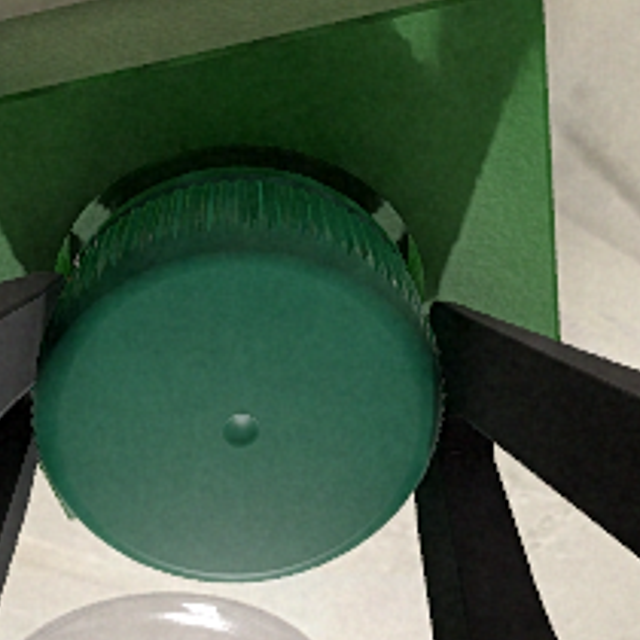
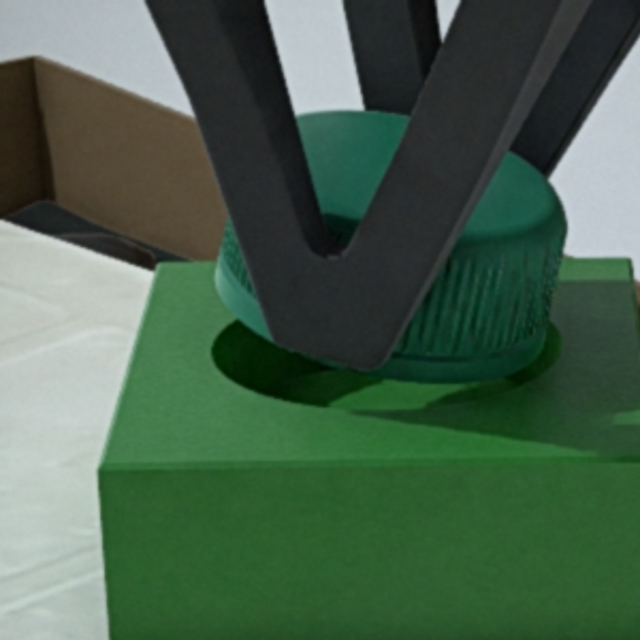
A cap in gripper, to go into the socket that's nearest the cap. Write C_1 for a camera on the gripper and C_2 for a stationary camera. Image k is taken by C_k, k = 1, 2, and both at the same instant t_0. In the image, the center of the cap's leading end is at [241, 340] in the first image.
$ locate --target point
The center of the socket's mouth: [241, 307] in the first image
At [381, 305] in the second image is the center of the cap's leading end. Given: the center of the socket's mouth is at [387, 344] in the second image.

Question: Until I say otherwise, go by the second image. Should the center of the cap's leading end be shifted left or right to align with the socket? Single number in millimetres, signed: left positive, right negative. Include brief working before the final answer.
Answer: Leading end at [381, 305], socket at [387, 344]
Gap along the axis ≈ 5.4 mm
Pushed straight in, it lands at [382, 344]
Its miss has a component of 5.4 px left
Scale that way ≈ 7.74 px/mm
Offset = 5.4 / 7.74 = 0.7 mm
Answer: -0.7
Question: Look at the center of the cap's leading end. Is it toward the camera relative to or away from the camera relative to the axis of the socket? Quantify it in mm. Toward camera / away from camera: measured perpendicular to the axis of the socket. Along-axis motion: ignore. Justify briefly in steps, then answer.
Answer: The second image: leading end at [381, 305], socket at [387, 344]
The first image: leading end at [241, 340], socket at [241, 307]
Let g be the gap along the axis, d the offset away from the second image's camera, and s the offset to the right in the second image
s ≈ -0.7 mm
In the second image it looks 5.1 mm out along the axis: 0.94 g + 0.35 d = 5.1
In the first image it looks 0.0 mm across the axis (right is positive): -0.96 d - 0.28 s = 0.0
Solving: g = 5.3 mm, d = 0.2 mm
Answer: away, 0.2 mm
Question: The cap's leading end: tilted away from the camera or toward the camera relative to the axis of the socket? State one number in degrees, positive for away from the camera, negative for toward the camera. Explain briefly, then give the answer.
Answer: If it were straight, the cap would be seen about 70° from end-on
It's seen about 66° from end-on
Its tail end leans 70 - 66 = 4° toward the camera, so its leading end points away from the camera
Answer: 4
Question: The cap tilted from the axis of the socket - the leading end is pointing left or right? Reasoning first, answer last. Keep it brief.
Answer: Leading end at [381, 305]
10 mm back along its center line: [396, 235]
If it were straight, that would be at [378, 231]
The difference has a component of 17.1 px right
At about 7.86 px/mm, that's 17.1 / 7.86 = 2.2 mm
Its tail end leans asin(2.2 / 10) = 13° that way, so its leading end points left
Answer: left
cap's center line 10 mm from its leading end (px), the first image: [242, 383]
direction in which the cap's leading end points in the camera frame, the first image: [-0.07, -0.36, 0.93]
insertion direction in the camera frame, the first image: [-0.05, -0.56, 0.82]
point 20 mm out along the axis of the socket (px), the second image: [383, 197]
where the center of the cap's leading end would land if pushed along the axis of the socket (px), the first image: [241, 312]
